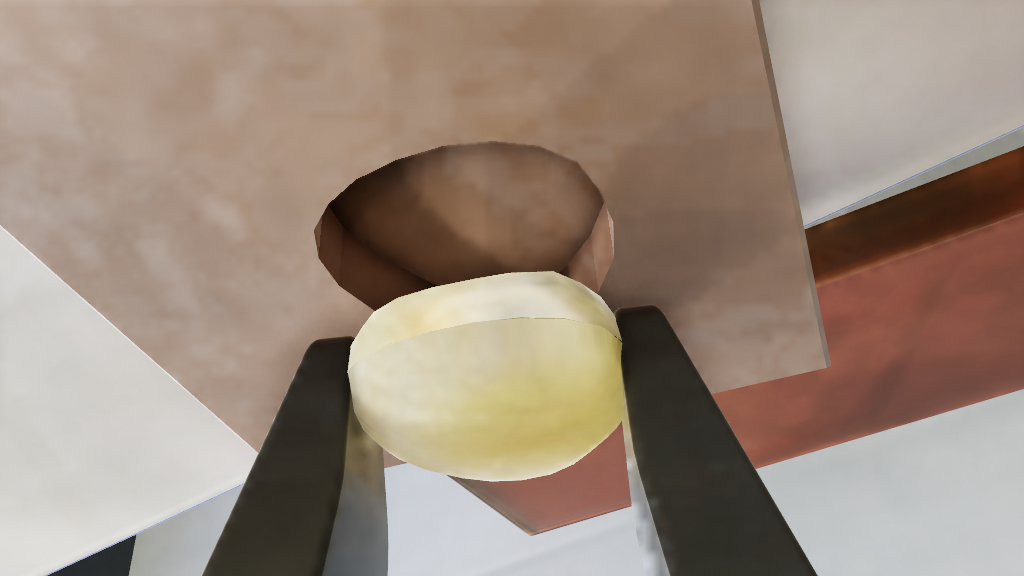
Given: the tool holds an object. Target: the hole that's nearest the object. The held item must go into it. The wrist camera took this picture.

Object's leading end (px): (500, 331)
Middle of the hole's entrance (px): (478, 261)
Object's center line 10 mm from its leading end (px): (508, 434)
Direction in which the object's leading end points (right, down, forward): [-0.08, -0.89, 0.46]
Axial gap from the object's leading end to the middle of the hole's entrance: 5.1 mm
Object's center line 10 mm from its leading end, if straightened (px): (505, 424)
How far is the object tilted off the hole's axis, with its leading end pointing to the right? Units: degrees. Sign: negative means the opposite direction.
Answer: -1
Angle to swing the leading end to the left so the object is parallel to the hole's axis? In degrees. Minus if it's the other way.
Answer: -1
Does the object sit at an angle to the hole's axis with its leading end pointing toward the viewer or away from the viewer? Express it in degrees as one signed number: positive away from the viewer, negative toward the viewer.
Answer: -11
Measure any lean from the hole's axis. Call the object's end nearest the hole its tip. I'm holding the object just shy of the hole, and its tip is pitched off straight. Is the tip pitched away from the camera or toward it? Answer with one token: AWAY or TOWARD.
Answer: TOWARD
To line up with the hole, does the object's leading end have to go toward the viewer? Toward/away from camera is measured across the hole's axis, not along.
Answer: Yes
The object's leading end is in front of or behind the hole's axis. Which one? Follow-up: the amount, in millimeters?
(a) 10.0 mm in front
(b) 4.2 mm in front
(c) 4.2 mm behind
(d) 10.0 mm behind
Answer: c
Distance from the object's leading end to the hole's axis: 4.6 mm
